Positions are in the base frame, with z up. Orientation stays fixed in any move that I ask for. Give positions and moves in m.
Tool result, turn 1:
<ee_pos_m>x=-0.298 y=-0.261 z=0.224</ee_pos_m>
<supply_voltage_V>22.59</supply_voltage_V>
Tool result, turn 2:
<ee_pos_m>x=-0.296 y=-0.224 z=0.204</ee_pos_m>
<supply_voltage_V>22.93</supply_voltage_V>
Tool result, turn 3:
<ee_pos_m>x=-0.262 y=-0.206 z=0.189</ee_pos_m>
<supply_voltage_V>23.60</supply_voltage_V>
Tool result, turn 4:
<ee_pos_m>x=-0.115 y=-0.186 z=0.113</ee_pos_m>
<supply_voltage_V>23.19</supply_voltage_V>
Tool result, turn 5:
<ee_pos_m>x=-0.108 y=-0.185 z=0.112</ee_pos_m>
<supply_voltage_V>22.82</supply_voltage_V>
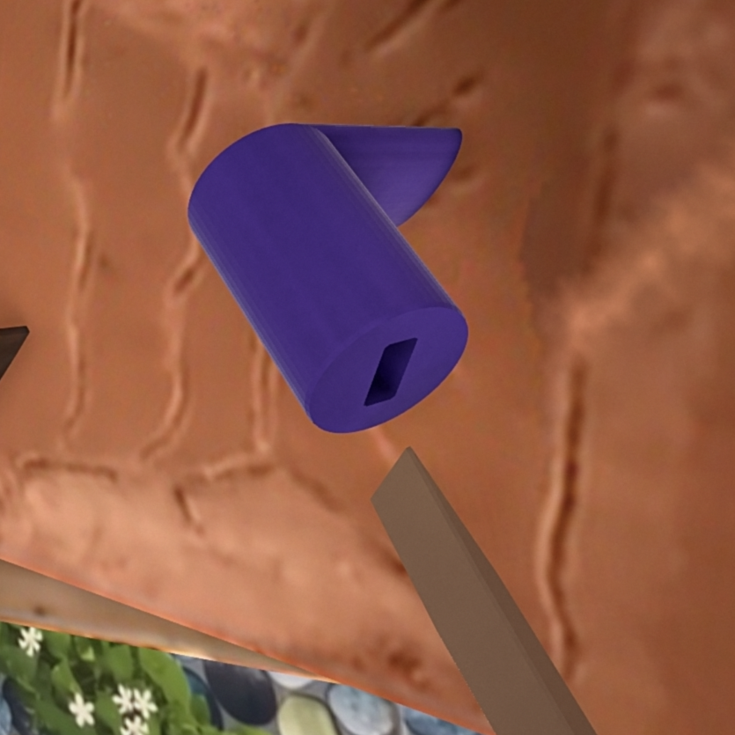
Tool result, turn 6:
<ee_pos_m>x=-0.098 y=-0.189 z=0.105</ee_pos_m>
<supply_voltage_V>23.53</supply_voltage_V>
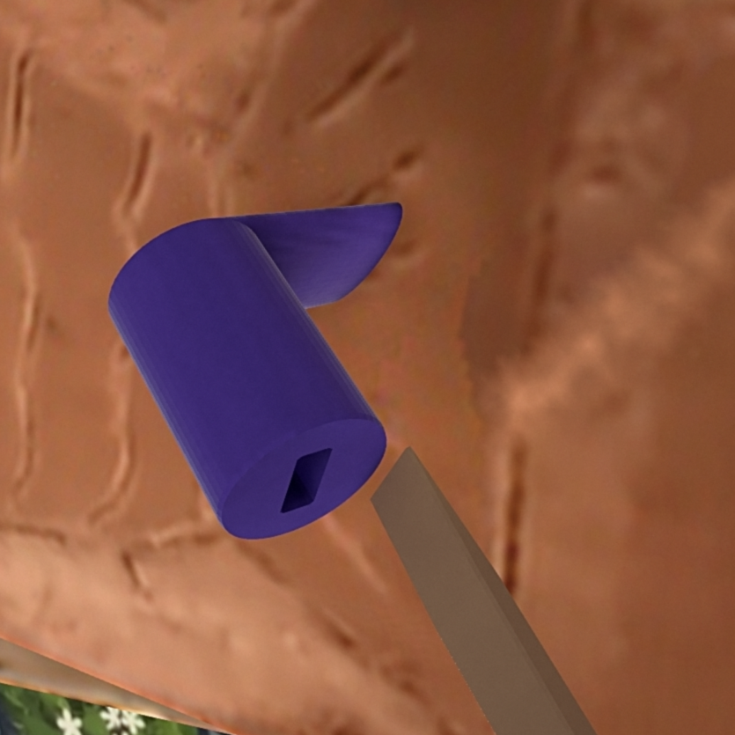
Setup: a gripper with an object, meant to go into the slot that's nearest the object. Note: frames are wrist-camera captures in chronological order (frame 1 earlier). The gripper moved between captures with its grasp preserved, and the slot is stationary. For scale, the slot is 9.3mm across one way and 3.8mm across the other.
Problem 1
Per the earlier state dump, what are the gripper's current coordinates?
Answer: x=-0.098 y=-0.189 z=0.105
